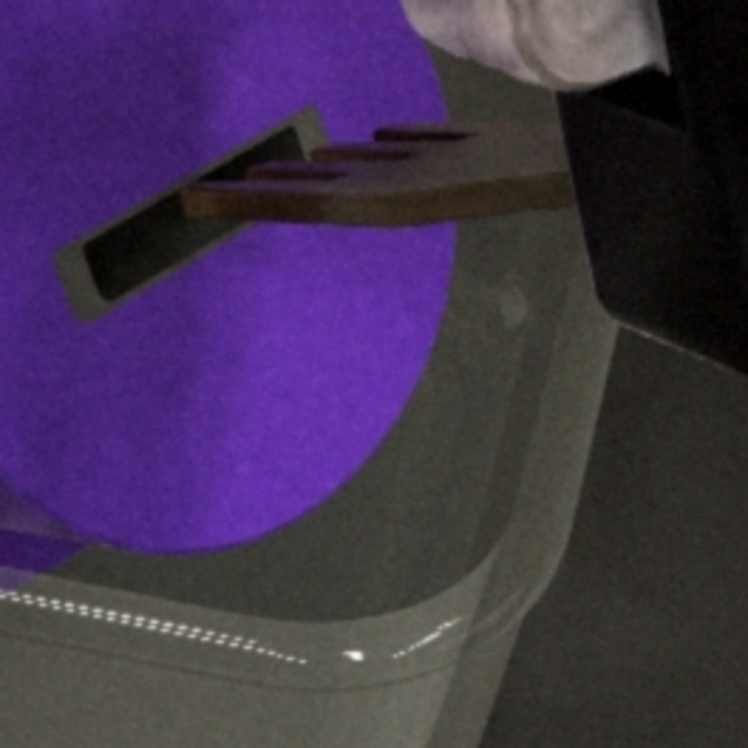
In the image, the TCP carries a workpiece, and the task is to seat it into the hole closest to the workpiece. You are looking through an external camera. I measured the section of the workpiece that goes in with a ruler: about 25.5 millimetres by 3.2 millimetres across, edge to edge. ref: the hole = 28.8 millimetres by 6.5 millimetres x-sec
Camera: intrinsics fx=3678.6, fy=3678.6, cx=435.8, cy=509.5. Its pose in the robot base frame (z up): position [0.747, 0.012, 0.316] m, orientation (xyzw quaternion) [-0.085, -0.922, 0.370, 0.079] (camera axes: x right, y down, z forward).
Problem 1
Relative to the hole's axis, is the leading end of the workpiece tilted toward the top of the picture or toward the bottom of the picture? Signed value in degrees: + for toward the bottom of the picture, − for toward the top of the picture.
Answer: 0
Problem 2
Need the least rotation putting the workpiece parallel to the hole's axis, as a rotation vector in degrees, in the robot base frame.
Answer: [-1, -7, 8]
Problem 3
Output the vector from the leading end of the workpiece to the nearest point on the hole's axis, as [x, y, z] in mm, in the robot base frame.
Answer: [-1.1, 2.4, -4.2]
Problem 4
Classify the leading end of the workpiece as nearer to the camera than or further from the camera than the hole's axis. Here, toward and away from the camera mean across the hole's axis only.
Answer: nearer
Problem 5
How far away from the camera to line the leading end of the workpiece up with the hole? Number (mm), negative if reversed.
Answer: 1.9
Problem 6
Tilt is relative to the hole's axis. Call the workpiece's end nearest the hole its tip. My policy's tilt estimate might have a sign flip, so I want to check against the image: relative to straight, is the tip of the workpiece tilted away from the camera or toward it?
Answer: The tip is tilted away from the camera.
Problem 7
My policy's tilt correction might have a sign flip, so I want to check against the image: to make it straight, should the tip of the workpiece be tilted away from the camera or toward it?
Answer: The tip should be tilted toward the camera.
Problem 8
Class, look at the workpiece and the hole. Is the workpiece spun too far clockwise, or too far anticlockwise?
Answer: clockwise
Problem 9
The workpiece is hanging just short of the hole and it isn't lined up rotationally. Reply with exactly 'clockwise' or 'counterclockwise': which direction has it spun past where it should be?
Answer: clockwise
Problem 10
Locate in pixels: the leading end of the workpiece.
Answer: (292, 169)
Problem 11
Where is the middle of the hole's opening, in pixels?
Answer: (199, 213)
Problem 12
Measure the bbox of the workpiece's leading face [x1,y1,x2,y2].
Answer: [176, 122, 405, 219]
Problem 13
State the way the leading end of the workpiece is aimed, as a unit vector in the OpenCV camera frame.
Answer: [-0.49, -0.09, 0.87]
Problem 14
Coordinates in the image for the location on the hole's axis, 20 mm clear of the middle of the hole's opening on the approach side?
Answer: (324, 219)
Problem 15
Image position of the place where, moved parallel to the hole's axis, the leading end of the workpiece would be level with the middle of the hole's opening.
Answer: (186, 166)
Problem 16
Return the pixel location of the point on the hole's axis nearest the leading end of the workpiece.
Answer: (306, 218)
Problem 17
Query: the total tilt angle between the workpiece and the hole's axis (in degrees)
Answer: 11°
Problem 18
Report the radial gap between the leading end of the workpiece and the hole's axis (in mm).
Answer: 5.0 mm
